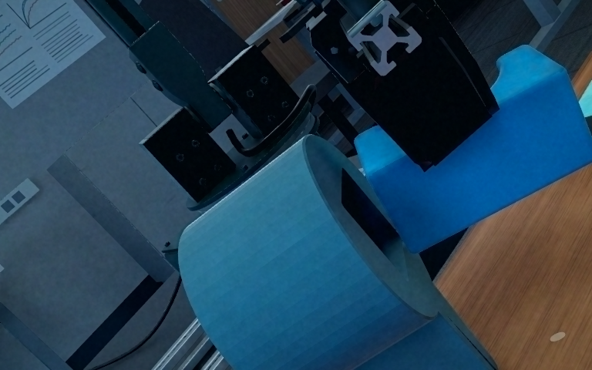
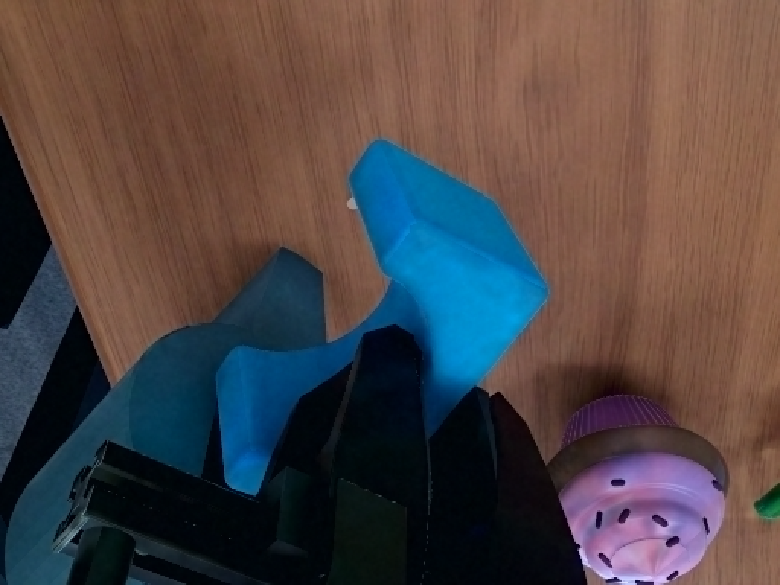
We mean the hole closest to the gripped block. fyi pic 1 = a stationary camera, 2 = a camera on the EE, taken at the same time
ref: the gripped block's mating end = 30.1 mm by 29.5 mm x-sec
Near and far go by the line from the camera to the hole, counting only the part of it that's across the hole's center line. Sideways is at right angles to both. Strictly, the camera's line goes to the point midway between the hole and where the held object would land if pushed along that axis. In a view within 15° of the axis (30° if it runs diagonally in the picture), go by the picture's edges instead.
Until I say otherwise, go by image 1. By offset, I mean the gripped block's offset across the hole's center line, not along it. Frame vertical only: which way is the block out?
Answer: Toward the top

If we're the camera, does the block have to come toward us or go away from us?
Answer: toward us

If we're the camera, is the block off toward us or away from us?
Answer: away from us

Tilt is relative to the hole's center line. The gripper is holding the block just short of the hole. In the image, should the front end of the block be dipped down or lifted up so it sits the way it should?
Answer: down

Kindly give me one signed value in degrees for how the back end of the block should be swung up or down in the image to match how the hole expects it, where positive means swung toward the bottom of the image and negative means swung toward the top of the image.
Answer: -8°

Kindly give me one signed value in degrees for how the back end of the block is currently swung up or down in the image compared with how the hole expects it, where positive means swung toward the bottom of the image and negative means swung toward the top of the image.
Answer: +8°

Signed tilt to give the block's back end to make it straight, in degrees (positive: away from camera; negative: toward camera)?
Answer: -7°

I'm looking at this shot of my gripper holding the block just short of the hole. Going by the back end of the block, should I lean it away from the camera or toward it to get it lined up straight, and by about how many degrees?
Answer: Toward the camera, 7°

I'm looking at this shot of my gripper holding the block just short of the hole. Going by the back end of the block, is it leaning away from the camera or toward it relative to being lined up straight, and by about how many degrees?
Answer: Away from the camera, 7°
